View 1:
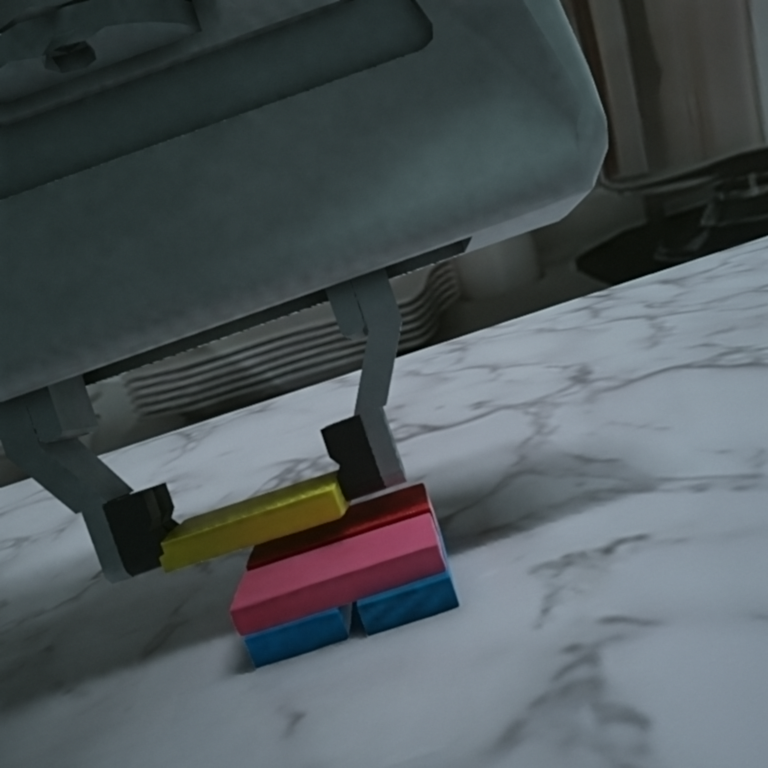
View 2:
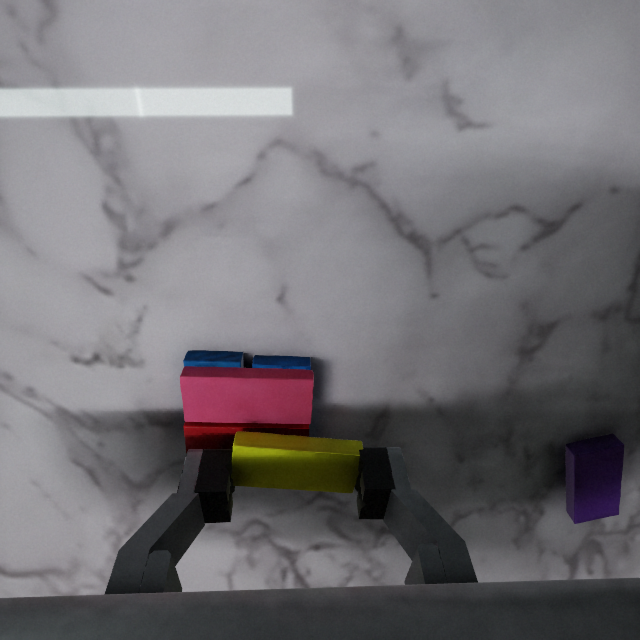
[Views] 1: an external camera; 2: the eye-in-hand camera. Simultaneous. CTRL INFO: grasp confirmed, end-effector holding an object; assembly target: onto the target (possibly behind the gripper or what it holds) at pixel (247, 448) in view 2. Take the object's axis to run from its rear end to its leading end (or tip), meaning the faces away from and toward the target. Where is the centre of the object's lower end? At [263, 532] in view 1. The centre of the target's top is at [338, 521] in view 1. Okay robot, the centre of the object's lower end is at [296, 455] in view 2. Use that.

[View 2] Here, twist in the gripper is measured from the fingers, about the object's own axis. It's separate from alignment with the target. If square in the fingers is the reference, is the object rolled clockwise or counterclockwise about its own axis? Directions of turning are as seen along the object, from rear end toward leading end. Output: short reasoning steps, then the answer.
Across its leading end, its midline runs from [233, 450] to [356, 459]
Square in the fingers, that would run from [233, 455] to [357, 454]
So it's rolled about 7° clockwise
Final answer: clockwise

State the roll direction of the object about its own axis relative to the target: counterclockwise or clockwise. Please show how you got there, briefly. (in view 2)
Across its leading end, its midline runs from [233, 450] to [356, 459]
Matched to the target, that would run from [233, 455] to [357, 454]
So it's rolled about 6° clockwise
Final answer: clockwise

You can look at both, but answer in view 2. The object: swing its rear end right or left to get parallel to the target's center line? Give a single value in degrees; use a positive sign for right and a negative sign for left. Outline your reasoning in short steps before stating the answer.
Leading end at [296, 455]
10 mm back along its center line: [296, 479]
If it were straight, that would be at [295, 477]
The difference has a component of 0.7 px right
At about 3.06 px/mm, that's 0.7 / 3.06 = 0.2 mm
Its rear end leans asin(0.2 / 10) = 1° that way, so its leading end points left
Final answer: -1

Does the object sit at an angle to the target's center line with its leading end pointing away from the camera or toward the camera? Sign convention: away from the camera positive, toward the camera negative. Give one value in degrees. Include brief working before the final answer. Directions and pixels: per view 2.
Leading end at [296, 455]
10 mm back along its center line: [296, 479]
If it were straight, that would be at [295, 477]
The difference has a component of 1.4 px away from the camera
At about 2.2 px/mm, that's 1.4 / 2.2 = 0.6 mm
Its rear end leans asin(0.6 / 10) = 3° that way, so its leading end points toward the camera
Final answer: -3
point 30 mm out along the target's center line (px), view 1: [295, 400]
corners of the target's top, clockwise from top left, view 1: [256, 535], [424, 480], [431, 505], [243, 566]
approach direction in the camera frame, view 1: [0.31, 0.94, 0.16]
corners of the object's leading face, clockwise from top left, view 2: [235, 430], [362, 440], [350, 477], [231, 469]
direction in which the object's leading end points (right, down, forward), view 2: [-0.06, -0.52, 0.85]
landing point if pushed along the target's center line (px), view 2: [296, 448]
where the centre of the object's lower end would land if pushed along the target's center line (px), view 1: [268, 545]

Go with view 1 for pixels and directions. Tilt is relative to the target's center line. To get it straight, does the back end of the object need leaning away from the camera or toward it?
Toward the camera

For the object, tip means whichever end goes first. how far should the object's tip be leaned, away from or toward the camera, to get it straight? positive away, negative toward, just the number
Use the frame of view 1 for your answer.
+4°

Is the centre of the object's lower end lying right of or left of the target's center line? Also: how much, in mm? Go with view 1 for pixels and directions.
left, 17.0 mm

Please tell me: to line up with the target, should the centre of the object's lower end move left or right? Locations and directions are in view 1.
right
